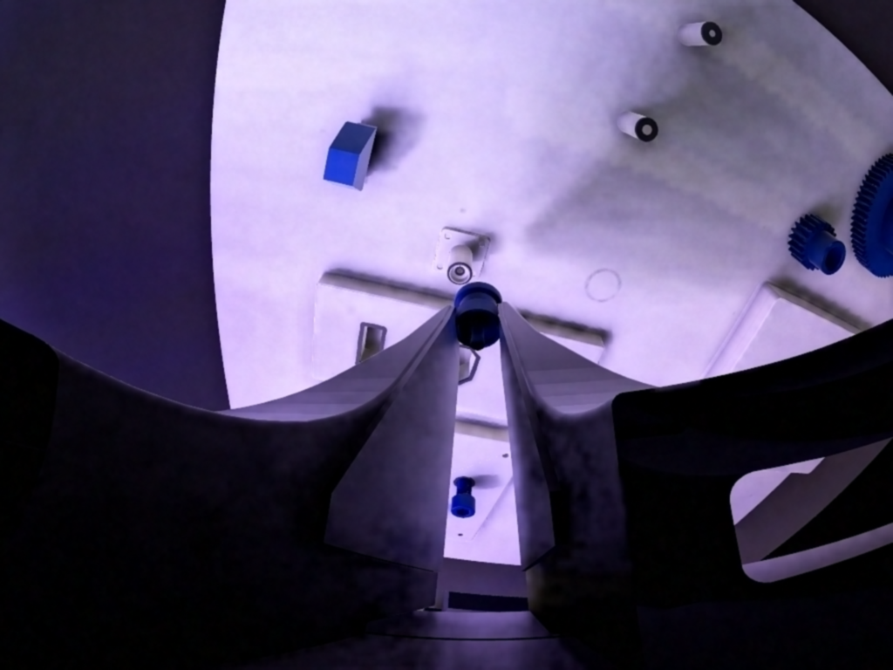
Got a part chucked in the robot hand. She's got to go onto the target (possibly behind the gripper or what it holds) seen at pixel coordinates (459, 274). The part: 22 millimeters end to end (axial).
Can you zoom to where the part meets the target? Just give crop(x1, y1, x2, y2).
crop(400, 240, 530, 370)
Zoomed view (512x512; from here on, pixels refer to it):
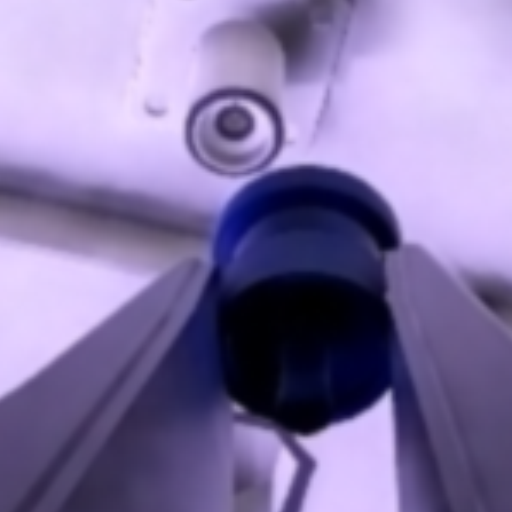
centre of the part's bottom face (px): (308, 244)
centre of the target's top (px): (234, 135)
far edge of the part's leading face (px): (305, 322)
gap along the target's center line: 14.3 mm
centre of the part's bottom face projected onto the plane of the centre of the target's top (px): (305, 157)
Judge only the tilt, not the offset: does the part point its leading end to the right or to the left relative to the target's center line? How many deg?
right, 0.2 degrees
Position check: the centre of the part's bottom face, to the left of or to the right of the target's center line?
right
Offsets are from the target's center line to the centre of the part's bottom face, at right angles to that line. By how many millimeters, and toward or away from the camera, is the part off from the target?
2.0 mm away from the camera.
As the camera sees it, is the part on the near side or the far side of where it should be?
the far side
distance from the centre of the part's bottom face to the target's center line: 6.4 mm
